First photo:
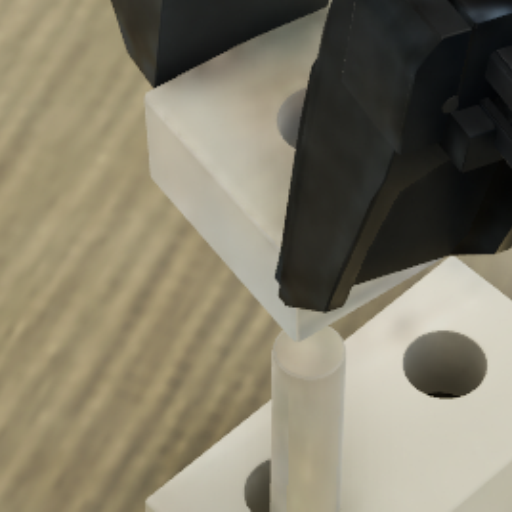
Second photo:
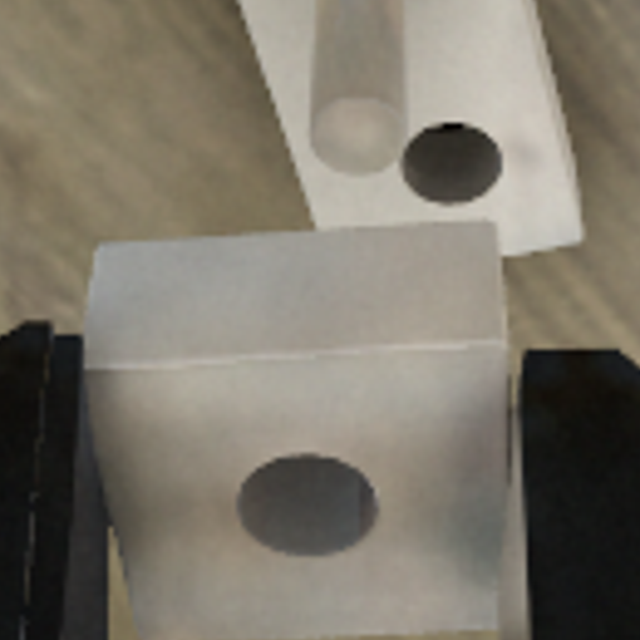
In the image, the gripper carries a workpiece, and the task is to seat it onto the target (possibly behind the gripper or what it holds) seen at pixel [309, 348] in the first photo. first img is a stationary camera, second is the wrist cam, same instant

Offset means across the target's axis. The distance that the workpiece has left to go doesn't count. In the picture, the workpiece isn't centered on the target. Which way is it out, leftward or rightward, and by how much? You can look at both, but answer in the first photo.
Rightward, 1 mm
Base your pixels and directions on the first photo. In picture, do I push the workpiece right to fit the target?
No
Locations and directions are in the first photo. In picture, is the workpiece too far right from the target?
Yes
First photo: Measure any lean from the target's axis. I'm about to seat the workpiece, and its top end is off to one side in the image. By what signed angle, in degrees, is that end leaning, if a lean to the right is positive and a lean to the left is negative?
-2°
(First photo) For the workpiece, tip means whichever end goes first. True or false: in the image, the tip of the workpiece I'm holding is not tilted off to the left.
True
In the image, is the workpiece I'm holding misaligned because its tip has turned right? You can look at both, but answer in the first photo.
Yes
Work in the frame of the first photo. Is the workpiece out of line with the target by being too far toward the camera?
Yes
